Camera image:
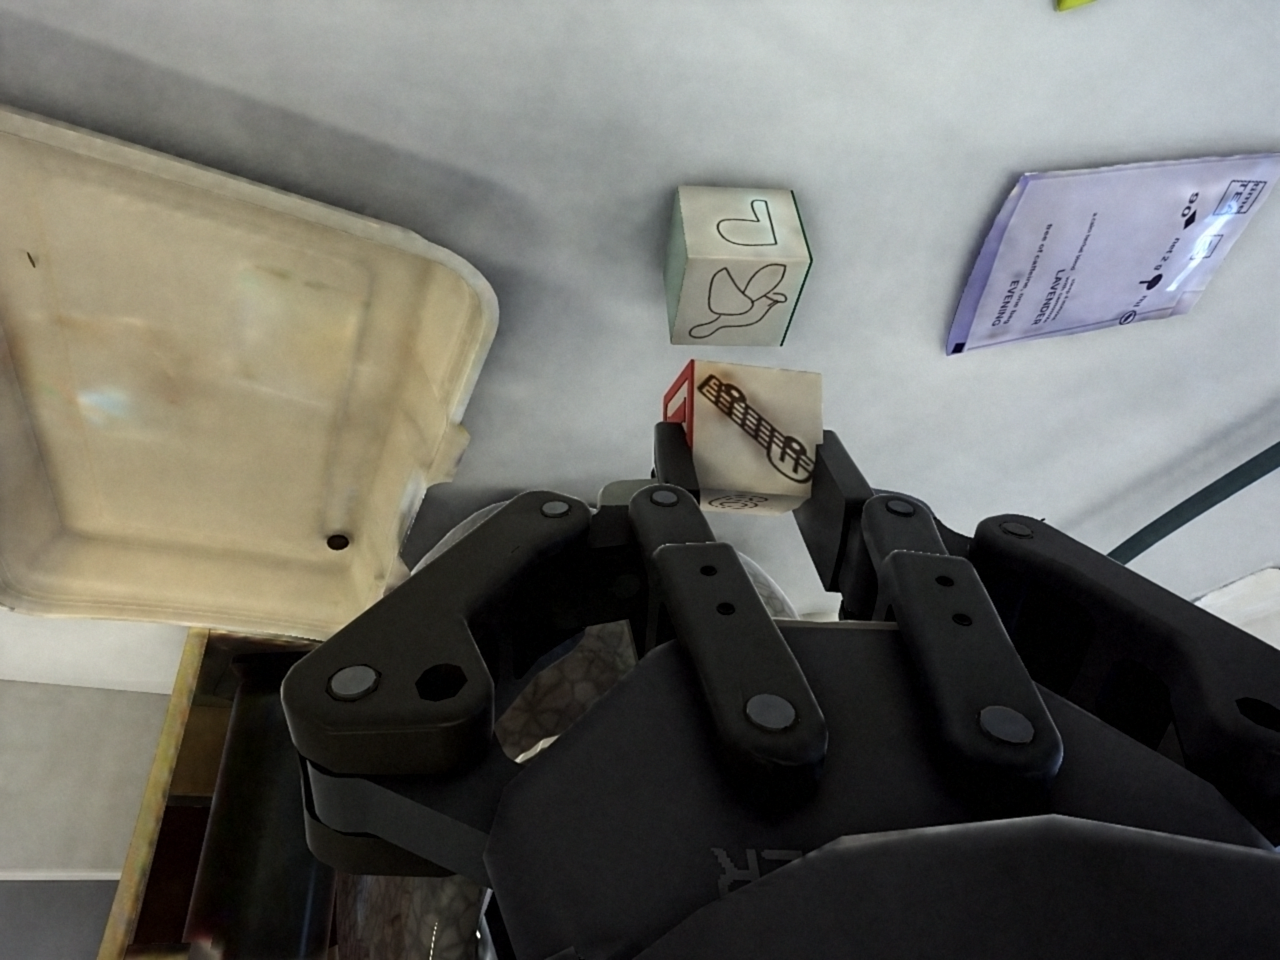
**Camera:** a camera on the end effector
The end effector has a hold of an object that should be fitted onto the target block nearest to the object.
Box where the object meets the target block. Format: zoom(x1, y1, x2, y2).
zoom(530, 170, 900, 540)
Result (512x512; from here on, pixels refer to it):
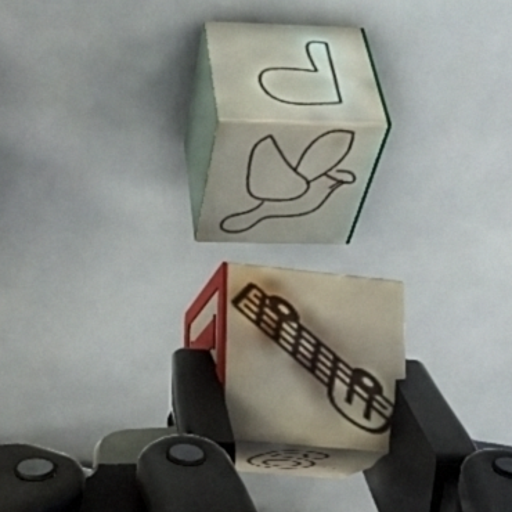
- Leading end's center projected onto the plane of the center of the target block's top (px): (268, 200)

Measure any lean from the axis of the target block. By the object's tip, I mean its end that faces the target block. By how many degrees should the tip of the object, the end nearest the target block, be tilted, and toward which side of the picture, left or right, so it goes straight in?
12° to the left

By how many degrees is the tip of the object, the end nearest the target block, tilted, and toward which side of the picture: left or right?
12° to the right

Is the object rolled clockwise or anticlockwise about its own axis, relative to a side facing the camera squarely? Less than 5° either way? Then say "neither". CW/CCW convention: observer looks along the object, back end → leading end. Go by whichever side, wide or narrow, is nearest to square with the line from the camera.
Clockwise
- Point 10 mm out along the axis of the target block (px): (296, 225)
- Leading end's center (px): (287, 297)

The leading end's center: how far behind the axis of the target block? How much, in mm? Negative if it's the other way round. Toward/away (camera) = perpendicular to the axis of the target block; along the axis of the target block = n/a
2.1

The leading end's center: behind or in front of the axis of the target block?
Behind
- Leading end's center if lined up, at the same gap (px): (309, 284)

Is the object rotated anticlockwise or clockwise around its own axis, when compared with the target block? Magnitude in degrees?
Clockwise, 4°

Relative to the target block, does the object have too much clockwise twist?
Yes.
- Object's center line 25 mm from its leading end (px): (284, 438)

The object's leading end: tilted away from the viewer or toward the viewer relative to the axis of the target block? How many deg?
Toward, 21°
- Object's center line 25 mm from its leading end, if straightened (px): (310, 413)
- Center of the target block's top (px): (288, 187)

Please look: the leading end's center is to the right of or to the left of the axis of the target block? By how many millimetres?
Left, 4.0 mm

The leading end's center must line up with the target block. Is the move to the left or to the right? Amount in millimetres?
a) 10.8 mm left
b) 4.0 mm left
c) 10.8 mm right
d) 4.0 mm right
d
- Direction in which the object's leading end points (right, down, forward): [0.05, -0.98, 0.20]

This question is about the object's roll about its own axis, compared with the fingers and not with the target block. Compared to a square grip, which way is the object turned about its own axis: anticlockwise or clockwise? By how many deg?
Clockwise, 7°
